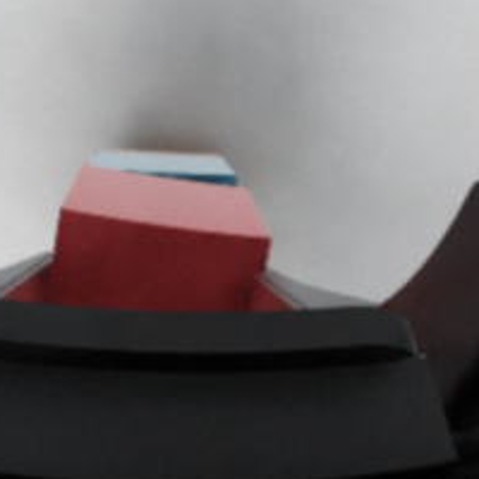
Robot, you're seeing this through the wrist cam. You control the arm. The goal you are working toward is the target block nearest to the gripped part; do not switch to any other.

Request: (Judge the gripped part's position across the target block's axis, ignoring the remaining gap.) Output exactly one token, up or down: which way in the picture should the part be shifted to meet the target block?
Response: down
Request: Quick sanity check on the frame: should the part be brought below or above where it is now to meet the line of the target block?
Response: Below
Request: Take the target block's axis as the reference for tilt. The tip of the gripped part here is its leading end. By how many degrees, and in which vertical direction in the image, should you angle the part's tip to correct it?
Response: 5° down
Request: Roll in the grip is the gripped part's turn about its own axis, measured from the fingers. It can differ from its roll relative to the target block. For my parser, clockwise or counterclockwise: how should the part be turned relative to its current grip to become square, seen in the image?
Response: counterclockwise
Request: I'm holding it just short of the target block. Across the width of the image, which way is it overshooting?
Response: To the left.
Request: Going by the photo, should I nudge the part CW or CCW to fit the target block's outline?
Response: Nudge it 6° CCW.
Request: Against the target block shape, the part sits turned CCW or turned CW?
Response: CW
